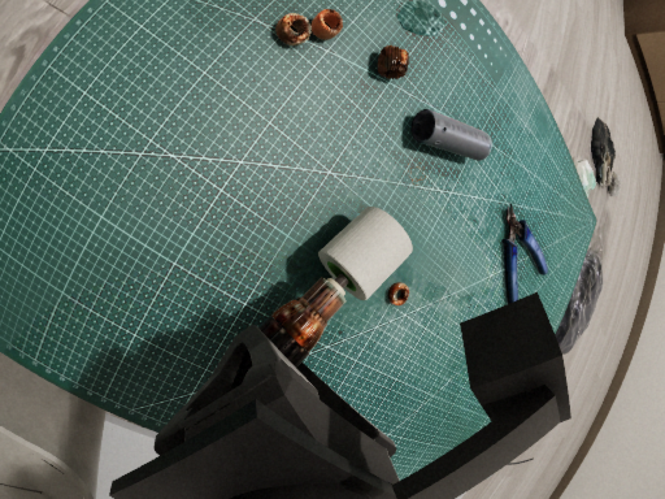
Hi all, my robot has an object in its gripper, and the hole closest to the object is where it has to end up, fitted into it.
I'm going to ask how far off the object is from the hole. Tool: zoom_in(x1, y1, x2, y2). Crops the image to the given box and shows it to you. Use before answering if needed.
zoom_in(260, 220, 390, 350)
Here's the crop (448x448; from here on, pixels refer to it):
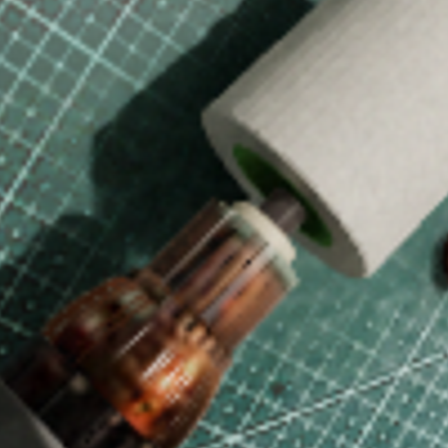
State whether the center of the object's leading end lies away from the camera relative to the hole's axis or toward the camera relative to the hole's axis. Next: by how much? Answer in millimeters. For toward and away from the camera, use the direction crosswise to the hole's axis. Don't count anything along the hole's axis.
Can't tell exactly from this view: probably between 17.0 mm toward and 3.0 mm toward. I'd look again from closer, or from another side.
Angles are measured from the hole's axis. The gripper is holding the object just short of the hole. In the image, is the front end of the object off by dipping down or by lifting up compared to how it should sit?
up
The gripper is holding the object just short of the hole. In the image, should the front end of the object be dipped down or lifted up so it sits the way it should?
down
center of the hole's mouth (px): [282, 197]
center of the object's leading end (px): [292, 201]
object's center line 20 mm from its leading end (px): [206, 289]
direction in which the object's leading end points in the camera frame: [0.69, -0.68, 0.24]
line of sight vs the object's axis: 77.9 deg
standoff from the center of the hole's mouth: 1.5 mm
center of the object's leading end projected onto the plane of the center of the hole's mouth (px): [299, 194]
